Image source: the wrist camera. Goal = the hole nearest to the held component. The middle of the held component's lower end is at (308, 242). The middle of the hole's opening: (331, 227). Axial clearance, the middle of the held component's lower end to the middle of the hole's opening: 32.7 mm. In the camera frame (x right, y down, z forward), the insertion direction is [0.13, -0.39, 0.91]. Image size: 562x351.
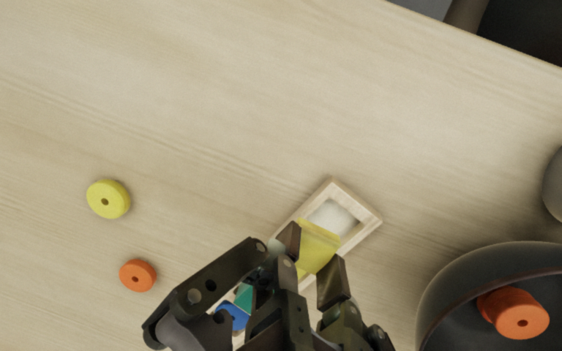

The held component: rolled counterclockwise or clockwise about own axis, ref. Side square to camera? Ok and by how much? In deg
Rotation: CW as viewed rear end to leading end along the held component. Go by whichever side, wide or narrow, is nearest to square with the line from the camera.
clockwise, 29°
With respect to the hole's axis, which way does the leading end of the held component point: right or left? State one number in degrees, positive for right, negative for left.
-3
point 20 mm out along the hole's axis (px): (331, 241)
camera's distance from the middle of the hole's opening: 24.3 cm
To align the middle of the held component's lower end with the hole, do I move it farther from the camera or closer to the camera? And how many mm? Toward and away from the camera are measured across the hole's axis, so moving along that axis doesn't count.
farther, 7.8 mm
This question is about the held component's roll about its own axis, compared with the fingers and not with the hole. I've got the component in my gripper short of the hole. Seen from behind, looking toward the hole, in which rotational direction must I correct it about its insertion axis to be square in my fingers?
Clockwise
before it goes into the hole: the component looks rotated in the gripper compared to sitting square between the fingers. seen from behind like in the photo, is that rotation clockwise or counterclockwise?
counterclockwise
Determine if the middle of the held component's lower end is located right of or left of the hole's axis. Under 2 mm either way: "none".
left
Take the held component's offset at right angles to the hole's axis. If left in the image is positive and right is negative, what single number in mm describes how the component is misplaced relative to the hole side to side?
+16.8 mm
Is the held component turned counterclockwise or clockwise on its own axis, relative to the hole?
counterclockwise
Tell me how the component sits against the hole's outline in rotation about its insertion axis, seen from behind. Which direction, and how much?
Counterclockwise, 12 degrees
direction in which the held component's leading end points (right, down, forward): [0.08, -0.38, 0.92]
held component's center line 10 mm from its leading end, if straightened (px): (307, 251)
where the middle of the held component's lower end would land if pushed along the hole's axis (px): (310, 218)
